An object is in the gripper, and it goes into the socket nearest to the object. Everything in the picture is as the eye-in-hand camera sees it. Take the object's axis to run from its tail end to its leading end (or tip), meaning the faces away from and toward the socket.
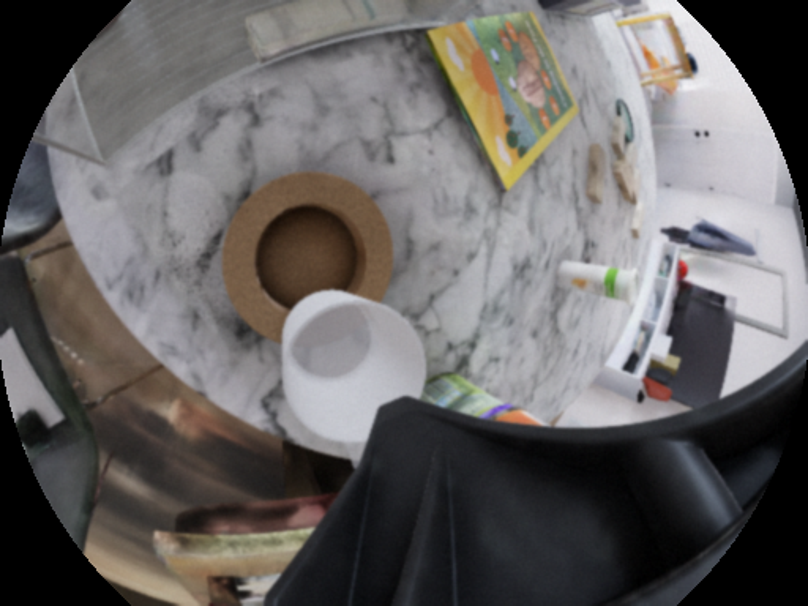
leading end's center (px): (330, 338)
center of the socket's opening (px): (312, 261)
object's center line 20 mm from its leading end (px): (339, 351)
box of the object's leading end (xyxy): [283, 290, 376, 382]
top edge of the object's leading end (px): (326, 290)
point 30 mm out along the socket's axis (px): (330, 269)

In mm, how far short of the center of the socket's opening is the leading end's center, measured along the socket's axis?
Hard to tell from nearly end-on: probably 0 to 12 mm. A look from the side would settle it.
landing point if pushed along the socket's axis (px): (329, 336)

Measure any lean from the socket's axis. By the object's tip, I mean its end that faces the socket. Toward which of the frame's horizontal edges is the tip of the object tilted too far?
Toward the bottom edge

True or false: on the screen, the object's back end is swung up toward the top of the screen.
True

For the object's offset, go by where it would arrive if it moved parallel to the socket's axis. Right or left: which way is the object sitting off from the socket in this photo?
right

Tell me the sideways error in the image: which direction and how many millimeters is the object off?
Right, 5 mm

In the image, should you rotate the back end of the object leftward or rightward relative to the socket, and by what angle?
Rightward, 5°

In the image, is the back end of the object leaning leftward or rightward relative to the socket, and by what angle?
Leftward, 5°

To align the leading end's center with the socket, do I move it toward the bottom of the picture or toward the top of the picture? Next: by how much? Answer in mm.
35 mm up

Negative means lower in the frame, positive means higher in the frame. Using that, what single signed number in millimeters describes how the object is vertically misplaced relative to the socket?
-35 mm
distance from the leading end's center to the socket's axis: 35 mm
